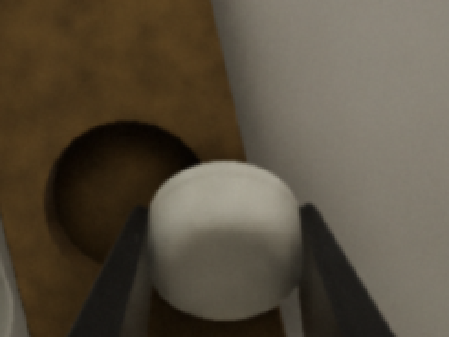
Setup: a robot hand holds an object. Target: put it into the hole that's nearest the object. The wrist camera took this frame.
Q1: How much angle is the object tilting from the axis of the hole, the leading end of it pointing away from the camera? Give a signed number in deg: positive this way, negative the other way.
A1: -26
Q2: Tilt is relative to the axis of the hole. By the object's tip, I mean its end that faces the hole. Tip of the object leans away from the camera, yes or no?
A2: No
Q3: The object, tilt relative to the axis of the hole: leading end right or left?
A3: left
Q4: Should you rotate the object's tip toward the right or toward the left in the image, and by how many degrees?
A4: Toward the right, 5°
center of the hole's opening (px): (127, 204)
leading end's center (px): (223, 220)
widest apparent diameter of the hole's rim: 168 px
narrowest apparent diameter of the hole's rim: 164 px
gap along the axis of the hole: 0.9 cm
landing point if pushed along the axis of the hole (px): (222, 206)
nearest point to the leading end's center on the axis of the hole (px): (122, 217)
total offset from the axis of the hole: 1.9 cm
